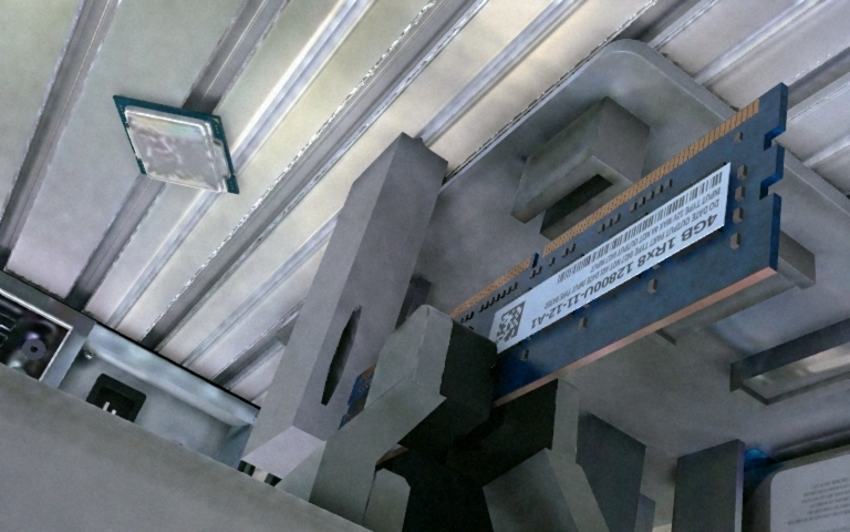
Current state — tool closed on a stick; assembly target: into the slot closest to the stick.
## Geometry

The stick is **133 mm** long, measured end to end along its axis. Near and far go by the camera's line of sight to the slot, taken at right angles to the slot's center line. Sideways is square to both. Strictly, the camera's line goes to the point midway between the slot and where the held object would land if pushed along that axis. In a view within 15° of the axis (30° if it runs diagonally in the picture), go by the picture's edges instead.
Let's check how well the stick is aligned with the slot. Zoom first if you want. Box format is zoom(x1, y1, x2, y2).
zoom(240, 32, 740, 532)
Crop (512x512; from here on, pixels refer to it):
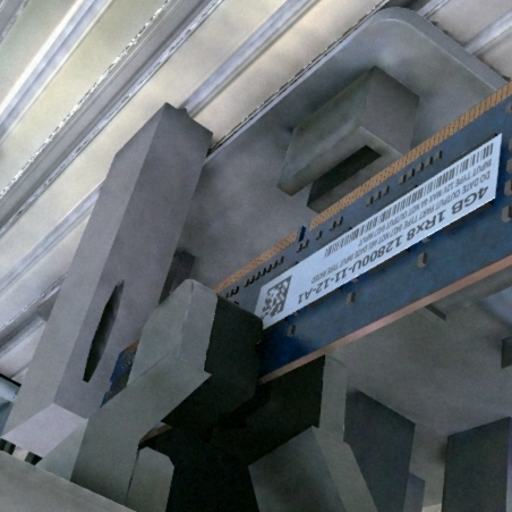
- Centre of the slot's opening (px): (104, 328)
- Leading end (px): (102, 409)
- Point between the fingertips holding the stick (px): (246, 330)
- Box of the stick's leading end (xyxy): [78, 352, 124, 470]
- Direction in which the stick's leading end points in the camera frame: [-0.47, 0.39, 0.79]

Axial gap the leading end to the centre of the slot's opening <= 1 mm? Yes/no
No
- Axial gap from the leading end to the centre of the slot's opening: 0.41 cm
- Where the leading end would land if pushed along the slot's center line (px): (94, 413)
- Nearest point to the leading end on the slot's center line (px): (112, 323)

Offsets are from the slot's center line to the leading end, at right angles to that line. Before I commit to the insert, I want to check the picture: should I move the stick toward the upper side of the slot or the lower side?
Move it toward the upper side in the picture.

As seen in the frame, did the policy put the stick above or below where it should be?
Below

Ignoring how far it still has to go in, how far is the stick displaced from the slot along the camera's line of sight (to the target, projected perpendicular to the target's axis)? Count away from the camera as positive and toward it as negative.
-15.3 mm

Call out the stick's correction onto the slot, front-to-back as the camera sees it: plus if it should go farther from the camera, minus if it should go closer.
+15.3 mm

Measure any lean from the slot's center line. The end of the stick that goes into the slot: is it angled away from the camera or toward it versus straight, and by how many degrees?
Away from the camera, 3°
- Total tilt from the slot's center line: 3°
